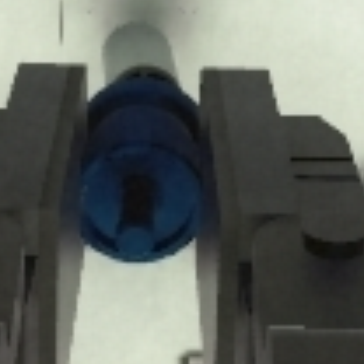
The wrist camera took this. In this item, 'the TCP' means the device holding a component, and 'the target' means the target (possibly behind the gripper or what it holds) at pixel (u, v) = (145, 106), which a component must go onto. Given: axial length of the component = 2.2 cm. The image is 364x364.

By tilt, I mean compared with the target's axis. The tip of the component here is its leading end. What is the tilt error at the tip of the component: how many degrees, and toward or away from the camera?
4° toward the camera
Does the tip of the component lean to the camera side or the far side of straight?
It leans to the camera side, by 4°.
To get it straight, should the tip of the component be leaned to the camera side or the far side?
Lean it 4° to the far side.
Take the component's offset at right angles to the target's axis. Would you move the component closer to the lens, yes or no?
Yes
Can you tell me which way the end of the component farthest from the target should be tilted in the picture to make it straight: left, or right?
Right
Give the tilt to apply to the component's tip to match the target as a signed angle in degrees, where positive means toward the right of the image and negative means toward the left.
-4°
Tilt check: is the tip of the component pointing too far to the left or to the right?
right
